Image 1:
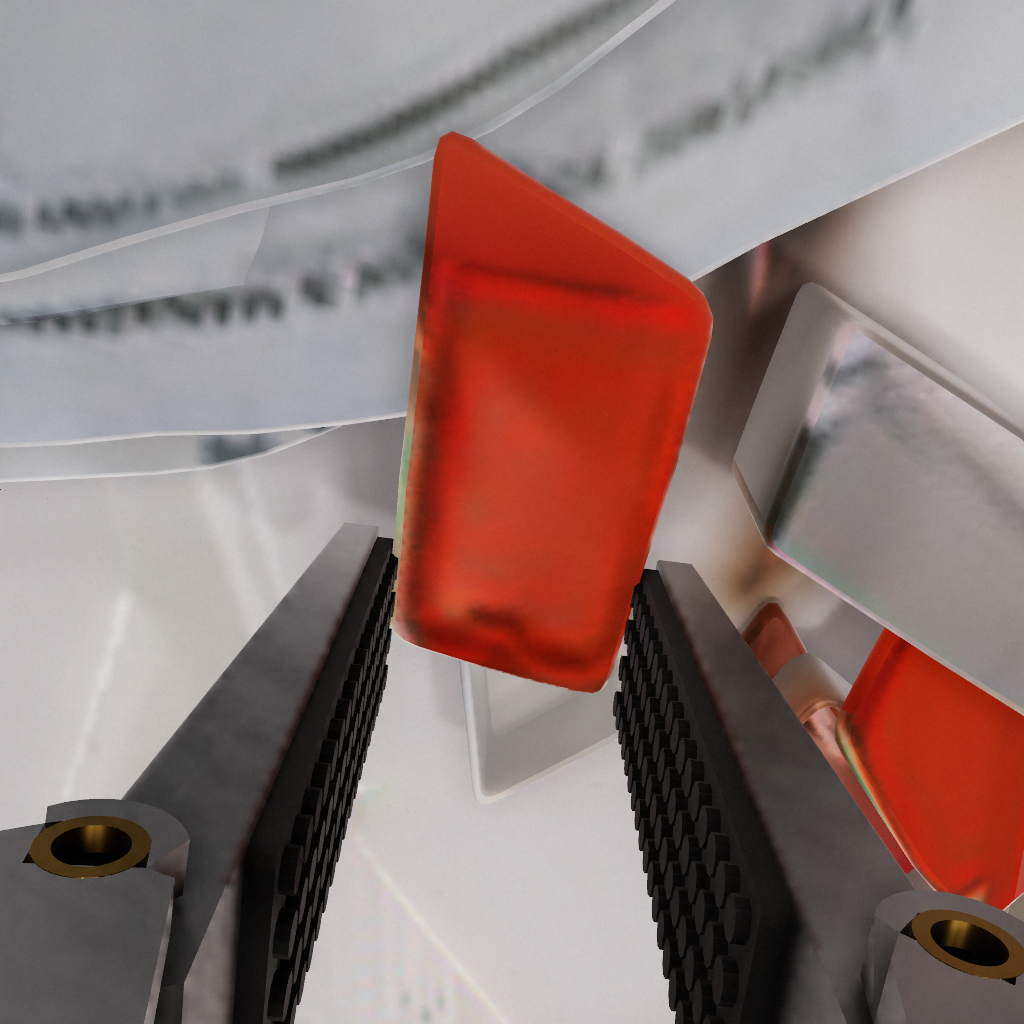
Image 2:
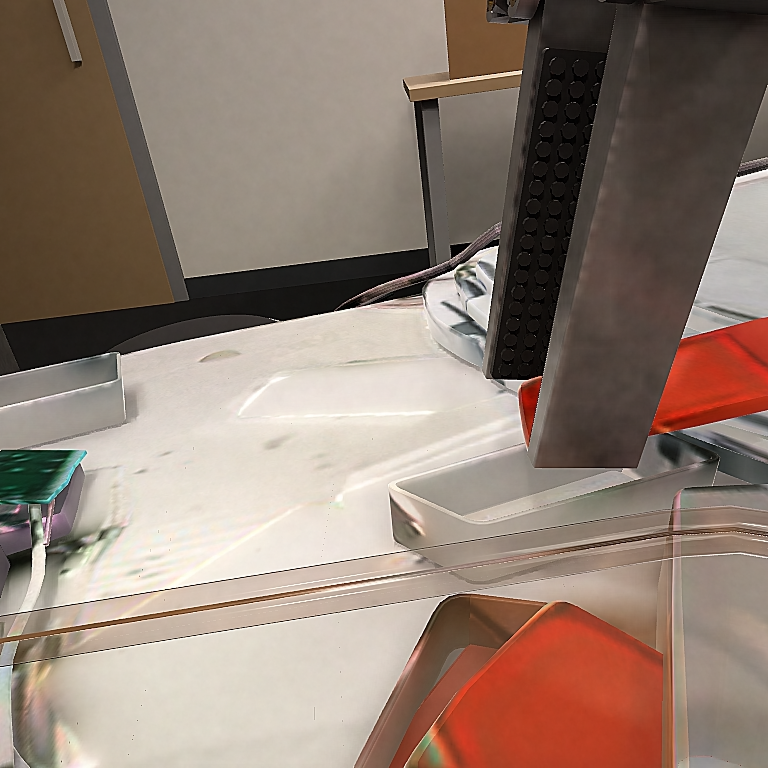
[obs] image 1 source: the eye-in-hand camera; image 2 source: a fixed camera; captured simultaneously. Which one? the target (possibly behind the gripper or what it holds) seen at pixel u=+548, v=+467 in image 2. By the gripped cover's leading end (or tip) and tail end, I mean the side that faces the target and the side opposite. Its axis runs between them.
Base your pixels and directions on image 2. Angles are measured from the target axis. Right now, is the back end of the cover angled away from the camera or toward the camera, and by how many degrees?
Toward the camera, 4 degrees

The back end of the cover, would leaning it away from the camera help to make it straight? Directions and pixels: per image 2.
Yes

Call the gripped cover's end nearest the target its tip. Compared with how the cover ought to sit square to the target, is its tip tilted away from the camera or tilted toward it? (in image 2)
Away from the camera

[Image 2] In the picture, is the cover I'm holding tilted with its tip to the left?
No

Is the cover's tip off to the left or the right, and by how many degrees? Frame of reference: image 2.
The right, 6°

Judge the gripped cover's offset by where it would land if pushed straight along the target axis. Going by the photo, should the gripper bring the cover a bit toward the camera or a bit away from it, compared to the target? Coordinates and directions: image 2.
A bit toward the camera, 14.3 mm.

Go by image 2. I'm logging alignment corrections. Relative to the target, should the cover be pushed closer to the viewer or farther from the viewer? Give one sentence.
It should be pushed closer to the viewer.

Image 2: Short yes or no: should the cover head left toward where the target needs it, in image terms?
Yes

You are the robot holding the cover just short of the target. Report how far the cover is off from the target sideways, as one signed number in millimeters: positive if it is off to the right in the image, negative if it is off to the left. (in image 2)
+23.9 mm

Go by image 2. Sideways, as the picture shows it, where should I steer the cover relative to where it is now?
Further left
